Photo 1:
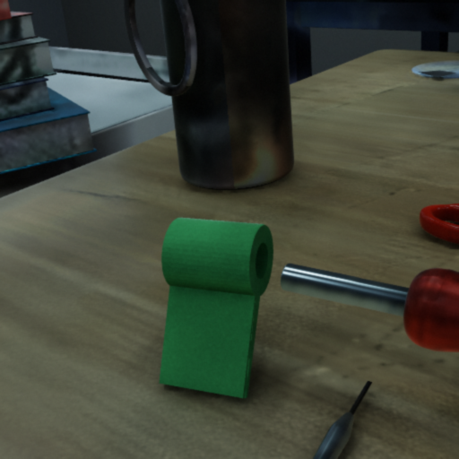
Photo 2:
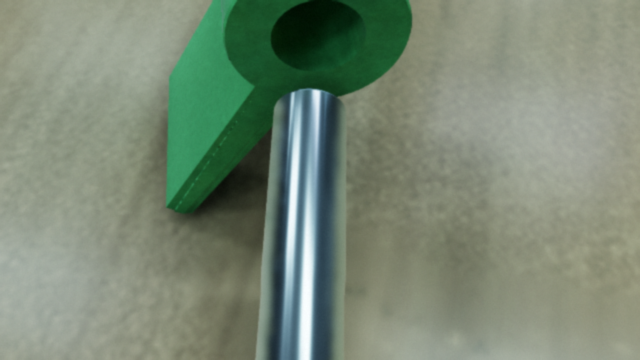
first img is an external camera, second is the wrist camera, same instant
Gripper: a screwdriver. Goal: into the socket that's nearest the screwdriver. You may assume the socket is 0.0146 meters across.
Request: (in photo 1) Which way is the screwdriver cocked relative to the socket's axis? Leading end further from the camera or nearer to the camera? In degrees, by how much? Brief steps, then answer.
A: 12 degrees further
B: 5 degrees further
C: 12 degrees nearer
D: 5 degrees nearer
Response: If it were straight, the screwdriver would be seen about 73° from end-on
It's seen about 68° from end-on
Its back end leans 73 - 68 = 5° nearer to the camera, so its leading end points further from the camera
Final answer: B
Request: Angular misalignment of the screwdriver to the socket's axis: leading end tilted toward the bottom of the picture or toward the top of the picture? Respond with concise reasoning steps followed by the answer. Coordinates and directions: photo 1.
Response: Leading end at (285, 276)
50 mm back along its center line: (414, 304)
If it were straight, that would be at (418, 290)
The difference has a component of 13.4 px toward the bottom of the picture
At about 2.79 px/mm, that's 13.4 / 2.79 = 4.8 mm
Its back end leans asin(4.8 / 50) = 6° that way, so its leading end points toward the top of the picture
Final answer: up
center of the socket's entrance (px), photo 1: (261, 260)
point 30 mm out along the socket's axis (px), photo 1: (336, 268)
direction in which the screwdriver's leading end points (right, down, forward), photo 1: [-0.87, -0.16, 0.46]
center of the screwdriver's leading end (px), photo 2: (310, 110)
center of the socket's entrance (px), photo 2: (318, 37)
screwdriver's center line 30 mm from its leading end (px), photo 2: (303, 299)
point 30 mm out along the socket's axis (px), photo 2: (344, 202)
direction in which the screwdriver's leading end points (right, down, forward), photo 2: [0.02, -0.84, 0.54]
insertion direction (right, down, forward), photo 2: [-0.11, -0.82, 0.57]
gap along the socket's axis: 10.4 mm
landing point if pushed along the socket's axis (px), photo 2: (303, 60)
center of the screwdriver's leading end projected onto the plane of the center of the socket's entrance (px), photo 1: (260, 273)
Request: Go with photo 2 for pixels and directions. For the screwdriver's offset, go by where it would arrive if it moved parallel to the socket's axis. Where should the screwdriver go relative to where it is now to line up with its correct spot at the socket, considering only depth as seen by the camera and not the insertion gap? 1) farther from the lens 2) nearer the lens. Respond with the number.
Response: 2
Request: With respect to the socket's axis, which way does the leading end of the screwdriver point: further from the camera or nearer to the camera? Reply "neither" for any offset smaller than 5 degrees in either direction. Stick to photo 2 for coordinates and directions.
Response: neither
